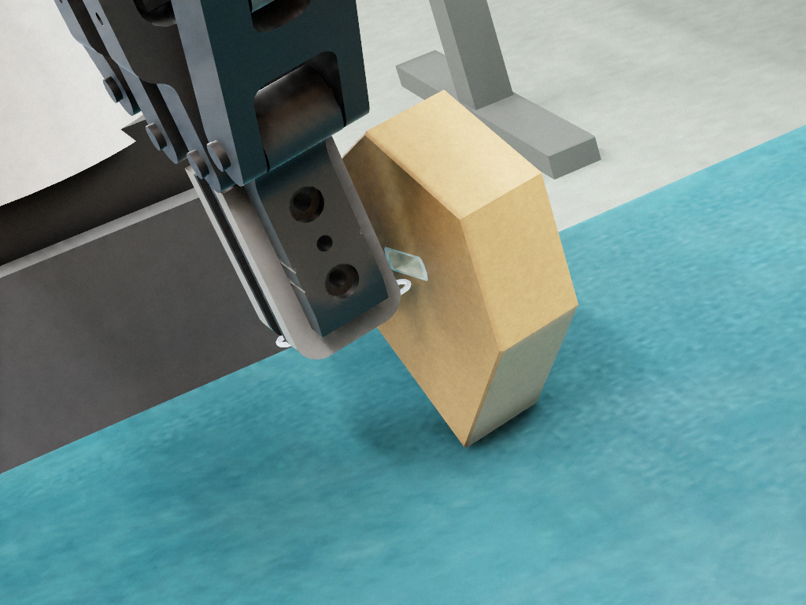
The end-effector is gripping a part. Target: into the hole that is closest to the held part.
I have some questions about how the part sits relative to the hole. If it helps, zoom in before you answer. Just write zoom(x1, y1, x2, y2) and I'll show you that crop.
zoom(360, 230, 470, 340)
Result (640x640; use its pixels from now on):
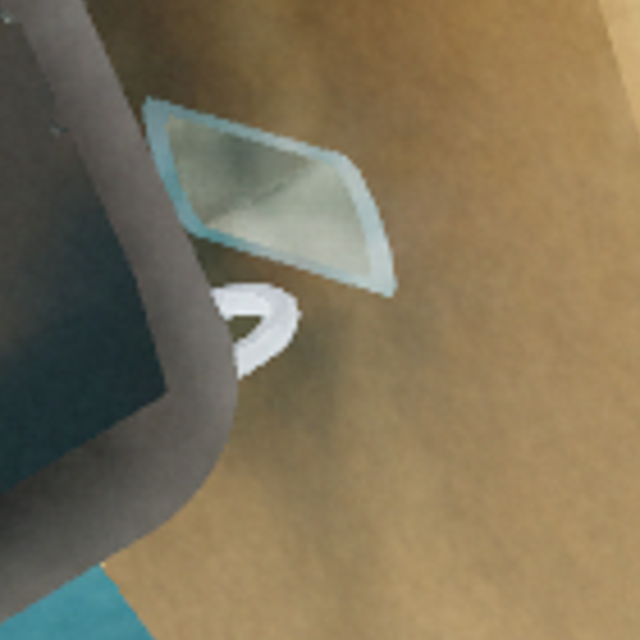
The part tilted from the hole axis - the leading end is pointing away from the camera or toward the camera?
toward
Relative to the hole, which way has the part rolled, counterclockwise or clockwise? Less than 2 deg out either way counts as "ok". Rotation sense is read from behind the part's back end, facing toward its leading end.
counterclockwise
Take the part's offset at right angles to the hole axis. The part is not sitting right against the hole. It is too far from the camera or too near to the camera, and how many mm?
Too far from the camera, by 0.9 mm.
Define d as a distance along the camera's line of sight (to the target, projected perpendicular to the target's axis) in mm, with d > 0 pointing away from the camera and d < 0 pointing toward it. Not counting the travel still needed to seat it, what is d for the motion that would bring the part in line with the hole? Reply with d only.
-0.9
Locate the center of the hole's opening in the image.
(267, 195)
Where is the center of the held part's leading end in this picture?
(287, 297)
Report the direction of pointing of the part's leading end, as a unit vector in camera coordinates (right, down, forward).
[0.86, -0.43, 0.28]
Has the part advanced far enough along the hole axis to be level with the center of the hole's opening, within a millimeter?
yes
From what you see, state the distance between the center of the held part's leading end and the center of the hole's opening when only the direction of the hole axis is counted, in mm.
0.8 mm
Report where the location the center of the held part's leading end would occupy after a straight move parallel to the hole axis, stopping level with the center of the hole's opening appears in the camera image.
(306, 286)
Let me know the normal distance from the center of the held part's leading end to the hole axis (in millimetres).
3.3 mm
